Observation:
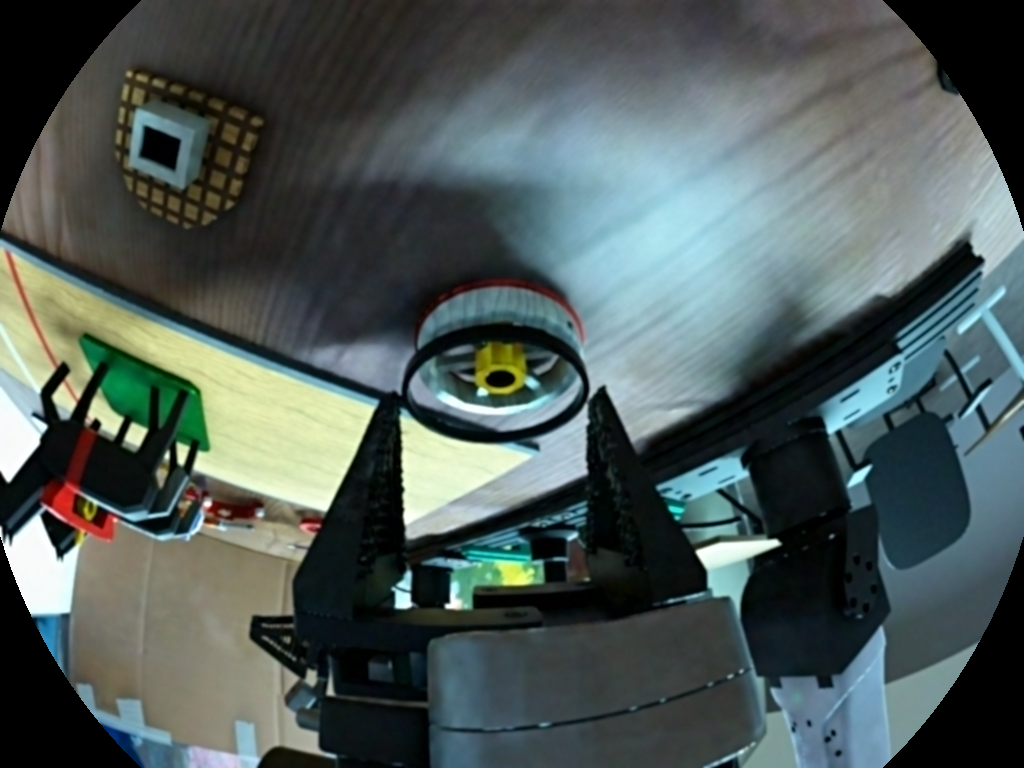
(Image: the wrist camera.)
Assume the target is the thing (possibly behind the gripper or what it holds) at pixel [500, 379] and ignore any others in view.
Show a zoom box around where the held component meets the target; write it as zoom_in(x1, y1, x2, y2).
zoom_in(310, 260, 590, 540)
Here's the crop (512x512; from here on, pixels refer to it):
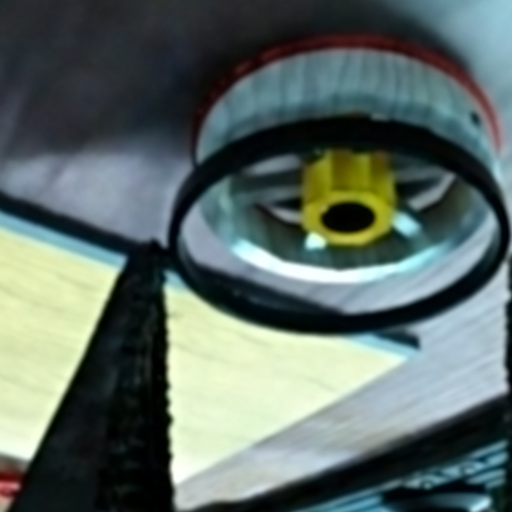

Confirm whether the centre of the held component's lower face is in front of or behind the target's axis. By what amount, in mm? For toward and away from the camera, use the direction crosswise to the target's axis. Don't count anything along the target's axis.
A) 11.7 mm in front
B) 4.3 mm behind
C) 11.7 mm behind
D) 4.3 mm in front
B

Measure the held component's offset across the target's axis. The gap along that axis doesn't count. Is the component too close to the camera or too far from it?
Too far

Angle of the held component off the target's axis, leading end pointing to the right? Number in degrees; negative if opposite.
-1

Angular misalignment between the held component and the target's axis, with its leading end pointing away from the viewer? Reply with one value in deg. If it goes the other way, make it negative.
0

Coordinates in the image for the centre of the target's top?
[348, 218]

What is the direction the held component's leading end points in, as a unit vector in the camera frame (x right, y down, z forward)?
[-0.05, -0.81, 0.59]

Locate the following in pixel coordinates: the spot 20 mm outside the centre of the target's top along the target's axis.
[351, 301]

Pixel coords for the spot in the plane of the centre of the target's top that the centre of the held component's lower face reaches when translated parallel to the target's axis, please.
[339, 230]

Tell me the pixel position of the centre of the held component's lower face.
[339, 236]

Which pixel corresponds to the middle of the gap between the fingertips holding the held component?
[339, 248]

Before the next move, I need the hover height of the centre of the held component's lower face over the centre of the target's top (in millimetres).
1.6 mm
